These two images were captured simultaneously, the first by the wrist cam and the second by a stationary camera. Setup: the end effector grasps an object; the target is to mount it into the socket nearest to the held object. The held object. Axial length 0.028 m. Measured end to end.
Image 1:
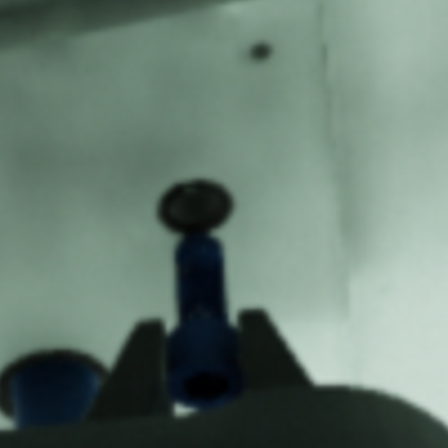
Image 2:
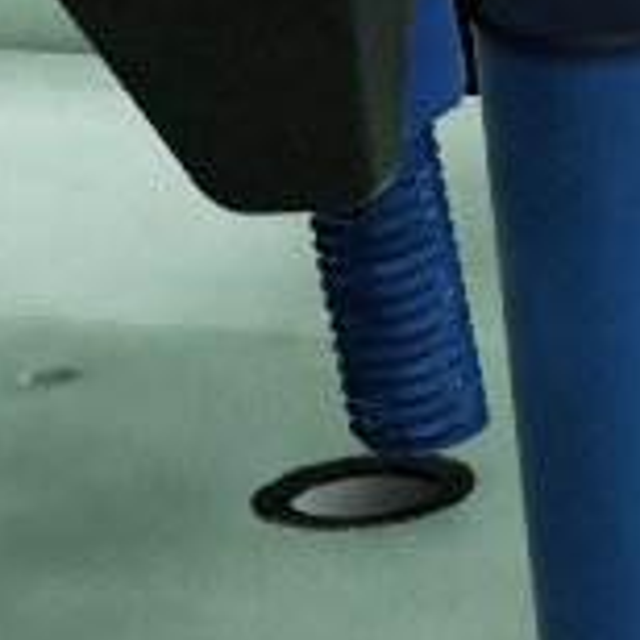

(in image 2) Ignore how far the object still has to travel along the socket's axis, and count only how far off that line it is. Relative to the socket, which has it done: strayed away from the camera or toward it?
toward
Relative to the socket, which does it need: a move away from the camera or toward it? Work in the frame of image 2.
away
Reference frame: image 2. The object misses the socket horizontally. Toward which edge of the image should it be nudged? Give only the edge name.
left
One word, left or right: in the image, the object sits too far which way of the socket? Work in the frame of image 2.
right
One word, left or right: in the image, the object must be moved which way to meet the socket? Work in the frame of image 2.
left
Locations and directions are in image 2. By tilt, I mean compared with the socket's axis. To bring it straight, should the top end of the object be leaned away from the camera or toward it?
Lean it 6 degrees away from the camera.
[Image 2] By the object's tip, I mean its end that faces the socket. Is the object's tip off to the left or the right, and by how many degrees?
The right, 4°
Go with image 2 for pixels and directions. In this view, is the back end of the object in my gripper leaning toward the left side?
Yes
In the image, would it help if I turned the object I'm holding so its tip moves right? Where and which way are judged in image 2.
No
